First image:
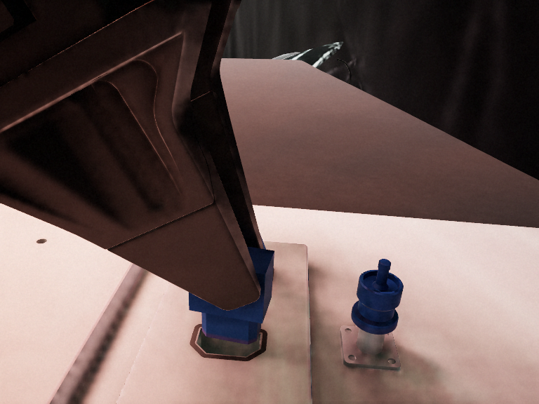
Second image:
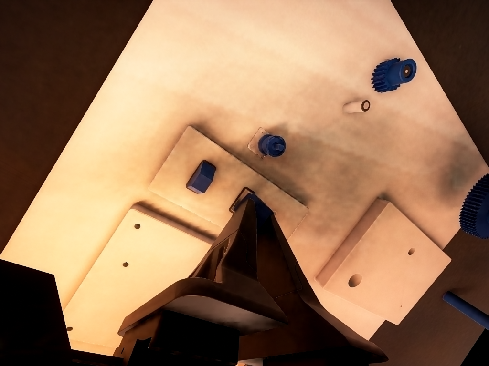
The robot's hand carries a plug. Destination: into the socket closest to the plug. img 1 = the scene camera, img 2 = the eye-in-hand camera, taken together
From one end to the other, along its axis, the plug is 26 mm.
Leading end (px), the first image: (230, 331)
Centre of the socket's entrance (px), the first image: (228, 342)
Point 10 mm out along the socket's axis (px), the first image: (229, 315)
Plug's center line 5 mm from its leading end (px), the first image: (231, 318)
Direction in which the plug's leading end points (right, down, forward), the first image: [-0.05, 0.90, 0.43]
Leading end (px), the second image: (244, 203)
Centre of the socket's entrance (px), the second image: (243, 202)
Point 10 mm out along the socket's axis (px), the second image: (247, 207)
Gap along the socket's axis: 3.7 mm
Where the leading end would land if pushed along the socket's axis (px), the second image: (243, 201)
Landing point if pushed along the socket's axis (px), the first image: (230, 341)
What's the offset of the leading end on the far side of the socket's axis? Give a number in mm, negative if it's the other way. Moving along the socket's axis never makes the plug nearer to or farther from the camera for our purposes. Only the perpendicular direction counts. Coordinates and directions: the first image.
0.4
